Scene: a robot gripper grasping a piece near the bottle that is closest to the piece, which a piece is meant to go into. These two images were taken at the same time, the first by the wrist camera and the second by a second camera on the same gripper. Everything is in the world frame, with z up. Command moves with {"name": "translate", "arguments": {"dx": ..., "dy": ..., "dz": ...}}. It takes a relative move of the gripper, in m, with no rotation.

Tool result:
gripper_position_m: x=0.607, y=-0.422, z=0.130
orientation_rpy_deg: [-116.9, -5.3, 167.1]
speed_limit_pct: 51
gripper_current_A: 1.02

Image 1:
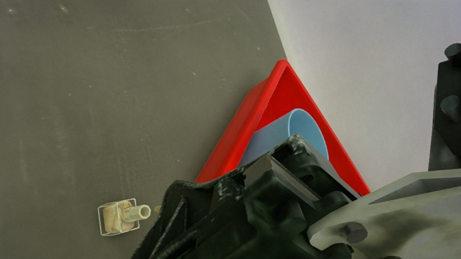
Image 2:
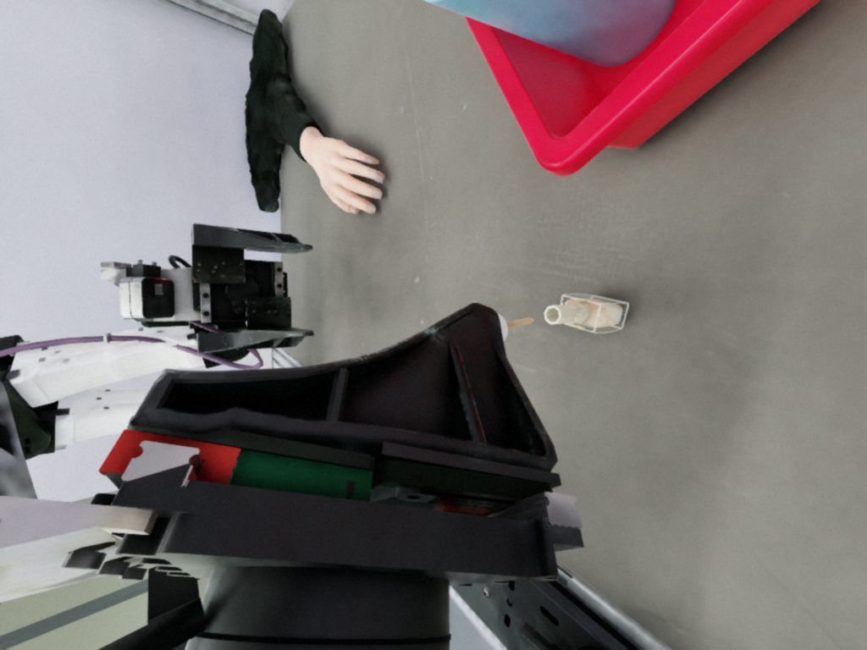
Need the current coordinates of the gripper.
x=0.607, y=-0.422, z=0.130
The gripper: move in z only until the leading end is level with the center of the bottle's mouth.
{"name": "translate", "arguments": {"dx": 0.000, "dy": 0.000, "dz": -0.018}}
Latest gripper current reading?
1.02 A
